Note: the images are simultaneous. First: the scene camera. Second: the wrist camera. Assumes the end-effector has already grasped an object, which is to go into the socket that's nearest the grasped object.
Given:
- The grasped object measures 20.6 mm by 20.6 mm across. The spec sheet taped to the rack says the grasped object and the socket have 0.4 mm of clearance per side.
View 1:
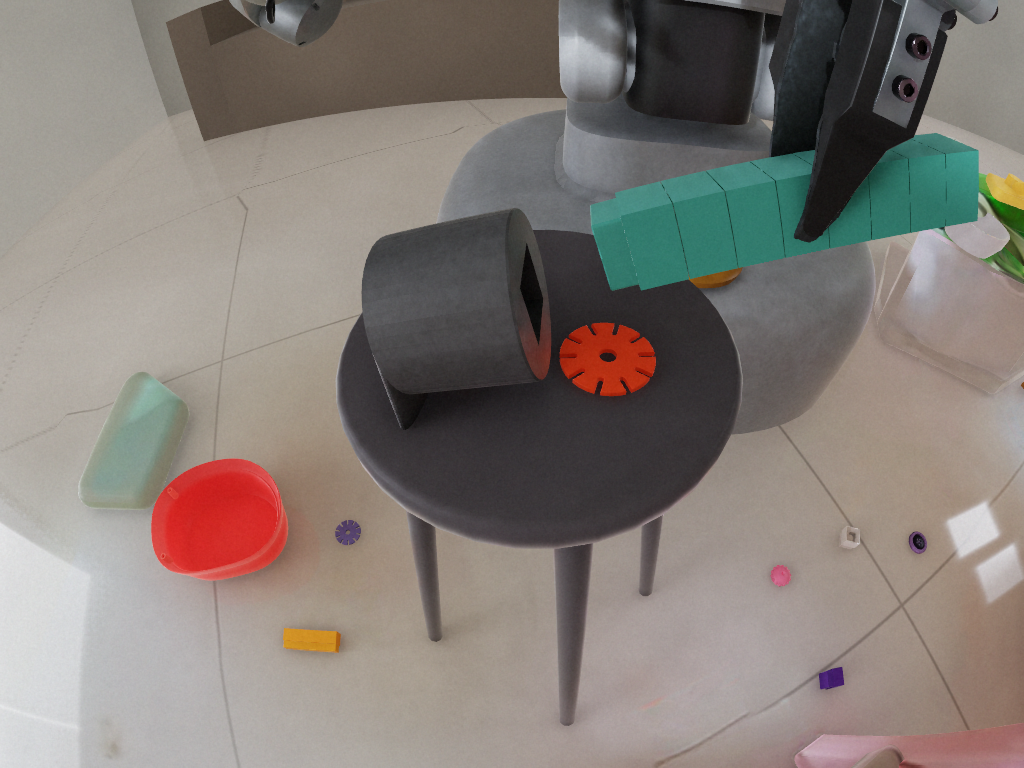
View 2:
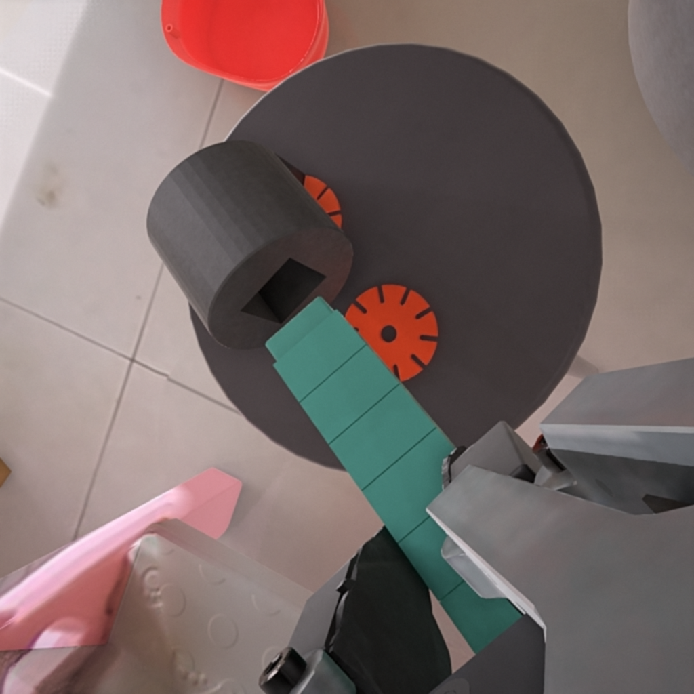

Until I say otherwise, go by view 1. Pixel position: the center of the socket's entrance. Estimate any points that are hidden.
x=532, y=293
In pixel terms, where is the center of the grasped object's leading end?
x=600, y=246
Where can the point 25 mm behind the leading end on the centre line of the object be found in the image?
x=691, y=223
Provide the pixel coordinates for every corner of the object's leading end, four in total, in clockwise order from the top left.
x=589, y=204, x=608, y=263, x=611, y=292, x=590, y=226
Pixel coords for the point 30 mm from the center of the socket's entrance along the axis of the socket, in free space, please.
x=638, y=280
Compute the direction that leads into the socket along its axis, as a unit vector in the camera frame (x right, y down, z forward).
[-0.96, 0.10, 0.26]
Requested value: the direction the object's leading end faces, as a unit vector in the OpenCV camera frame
[-0.93, 0.21, 0.31]
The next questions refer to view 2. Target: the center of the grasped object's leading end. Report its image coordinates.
x=307, y=333
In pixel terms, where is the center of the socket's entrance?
x=285, y=293
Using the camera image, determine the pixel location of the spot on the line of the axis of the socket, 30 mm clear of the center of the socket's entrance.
x=341, y=367
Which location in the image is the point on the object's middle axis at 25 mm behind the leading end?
x=359, y=400
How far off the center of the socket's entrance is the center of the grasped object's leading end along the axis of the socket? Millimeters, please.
21 mm
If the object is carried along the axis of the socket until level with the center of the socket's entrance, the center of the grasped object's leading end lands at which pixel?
x=266, y=279
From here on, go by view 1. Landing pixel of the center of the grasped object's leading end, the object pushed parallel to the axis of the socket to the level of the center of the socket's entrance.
x=523, y=257
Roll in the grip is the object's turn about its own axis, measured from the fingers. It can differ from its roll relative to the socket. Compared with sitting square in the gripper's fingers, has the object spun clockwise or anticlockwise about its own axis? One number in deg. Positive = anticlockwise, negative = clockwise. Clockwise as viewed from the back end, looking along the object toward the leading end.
-7
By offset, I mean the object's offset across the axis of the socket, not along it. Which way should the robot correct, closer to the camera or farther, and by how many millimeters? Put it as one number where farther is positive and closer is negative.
+5 mm
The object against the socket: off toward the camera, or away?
toward the camera
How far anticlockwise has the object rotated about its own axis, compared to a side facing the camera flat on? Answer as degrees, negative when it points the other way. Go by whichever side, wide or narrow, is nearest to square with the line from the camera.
21
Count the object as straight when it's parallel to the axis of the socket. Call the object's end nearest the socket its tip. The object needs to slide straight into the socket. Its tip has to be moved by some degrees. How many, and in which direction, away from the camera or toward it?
2 degrees, toward the camera.
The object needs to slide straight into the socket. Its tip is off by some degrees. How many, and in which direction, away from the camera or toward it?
2 degrees, away from the camera.
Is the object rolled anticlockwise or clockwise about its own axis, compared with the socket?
clockwise
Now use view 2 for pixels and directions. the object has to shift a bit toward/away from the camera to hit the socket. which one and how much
away, 11 mm
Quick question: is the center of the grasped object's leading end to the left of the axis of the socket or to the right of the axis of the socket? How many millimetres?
2 mm left
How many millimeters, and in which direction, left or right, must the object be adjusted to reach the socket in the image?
2 mm, right
